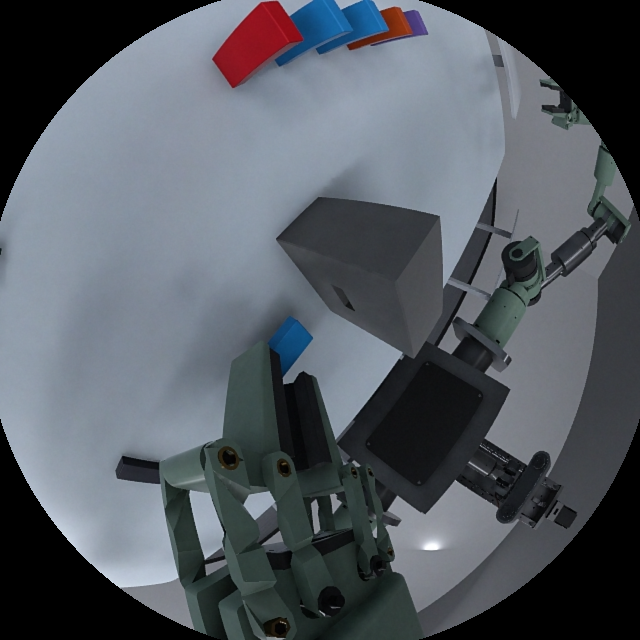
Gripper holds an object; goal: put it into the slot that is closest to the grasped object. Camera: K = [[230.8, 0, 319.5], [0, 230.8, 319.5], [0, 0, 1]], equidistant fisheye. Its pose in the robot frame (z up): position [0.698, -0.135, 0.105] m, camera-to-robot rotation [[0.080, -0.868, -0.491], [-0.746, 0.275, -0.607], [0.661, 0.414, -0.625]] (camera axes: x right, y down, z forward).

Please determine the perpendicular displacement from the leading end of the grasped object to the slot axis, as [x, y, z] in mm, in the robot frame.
[0.3, 0.2, 10.3]
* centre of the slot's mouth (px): (343, 298)
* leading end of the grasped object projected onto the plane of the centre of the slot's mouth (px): (330, 292)
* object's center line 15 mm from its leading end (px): (285, 348)
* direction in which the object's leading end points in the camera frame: [0.60, -0.77, 0.21]
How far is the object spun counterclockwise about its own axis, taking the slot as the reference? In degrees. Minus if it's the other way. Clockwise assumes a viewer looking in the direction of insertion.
-1
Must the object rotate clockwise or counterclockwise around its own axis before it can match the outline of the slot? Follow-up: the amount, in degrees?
counterclockwise, 1°
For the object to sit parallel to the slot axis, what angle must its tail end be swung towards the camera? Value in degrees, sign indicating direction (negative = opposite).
-4
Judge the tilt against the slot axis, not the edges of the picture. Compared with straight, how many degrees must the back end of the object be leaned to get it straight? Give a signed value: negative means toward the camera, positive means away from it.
+4°
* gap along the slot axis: 25 mm
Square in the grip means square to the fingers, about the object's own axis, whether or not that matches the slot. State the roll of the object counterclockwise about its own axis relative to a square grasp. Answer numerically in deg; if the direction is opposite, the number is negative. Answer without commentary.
-12
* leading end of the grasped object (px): (302, 327)
